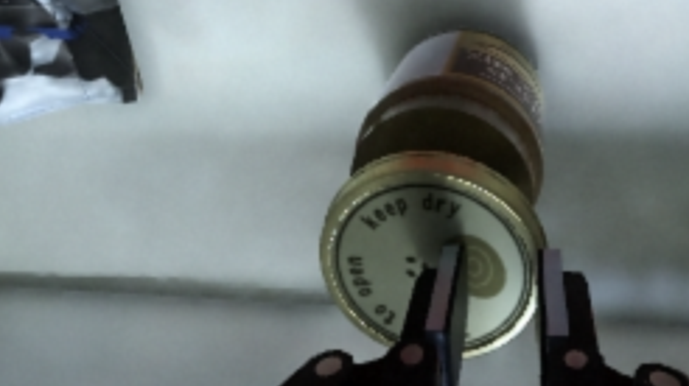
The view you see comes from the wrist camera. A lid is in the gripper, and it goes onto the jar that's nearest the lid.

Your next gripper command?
Move the lid 3.6 mm left and 6.8 mm towards the camera. Then push it straight on.

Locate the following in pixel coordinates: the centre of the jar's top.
(439, 192)

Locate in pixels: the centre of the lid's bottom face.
(433, 251)

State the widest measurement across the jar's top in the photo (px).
188

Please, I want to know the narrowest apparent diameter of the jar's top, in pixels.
158

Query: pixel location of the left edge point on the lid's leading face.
(326, 219)

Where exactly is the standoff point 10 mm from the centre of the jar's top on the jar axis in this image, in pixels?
(434, 208)

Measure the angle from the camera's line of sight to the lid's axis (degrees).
39

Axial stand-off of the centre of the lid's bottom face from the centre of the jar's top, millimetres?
22.8 mm

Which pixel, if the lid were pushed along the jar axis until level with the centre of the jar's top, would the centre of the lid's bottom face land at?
(444, 210)

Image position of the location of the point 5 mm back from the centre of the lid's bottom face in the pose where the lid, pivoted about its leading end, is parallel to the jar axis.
(431, 262)

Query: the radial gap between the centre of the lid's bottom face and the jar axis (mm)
7.6
